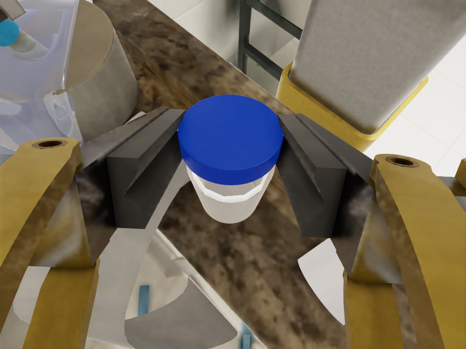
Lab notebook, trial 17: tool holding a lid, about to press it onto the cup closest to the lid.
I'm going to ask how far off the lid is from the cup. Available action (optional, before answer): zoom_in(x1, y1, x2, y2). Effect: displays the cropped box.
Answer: zoom_in(160, 60, 310, 210)
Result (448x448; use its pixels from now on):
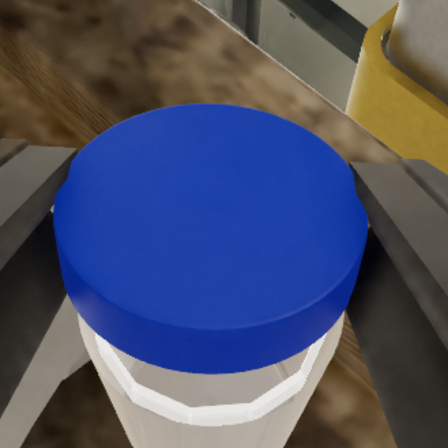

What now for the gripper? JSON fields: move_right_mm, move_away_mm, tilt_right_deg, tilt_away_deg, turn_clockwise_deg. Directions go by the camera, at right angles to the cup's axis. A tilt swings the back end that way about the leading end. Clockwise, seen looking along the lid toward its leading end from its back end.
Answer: {"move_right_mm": 0.5, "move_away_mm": -3.4, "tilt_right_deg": -1, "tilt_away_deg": -12, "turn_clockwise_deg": 0}
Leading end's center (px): [209, 250]
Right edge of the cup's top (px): [330, 306]
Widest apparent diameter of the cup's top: 235 px
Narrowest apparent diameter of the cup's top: 210 px
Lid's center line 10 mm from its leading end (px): [211, 204]
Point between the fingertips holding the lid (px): [210, 215]
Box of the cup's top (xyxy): [93, 203, 328, 414]
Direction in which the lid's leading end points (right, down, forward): [-0.04, 0.57, 0.82]
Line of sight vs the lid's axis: 41.6°
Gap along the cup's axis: 12 mm
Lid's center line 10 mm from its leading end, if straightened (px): [210, 216]
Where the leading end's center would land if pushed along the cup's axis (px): [208, 285]
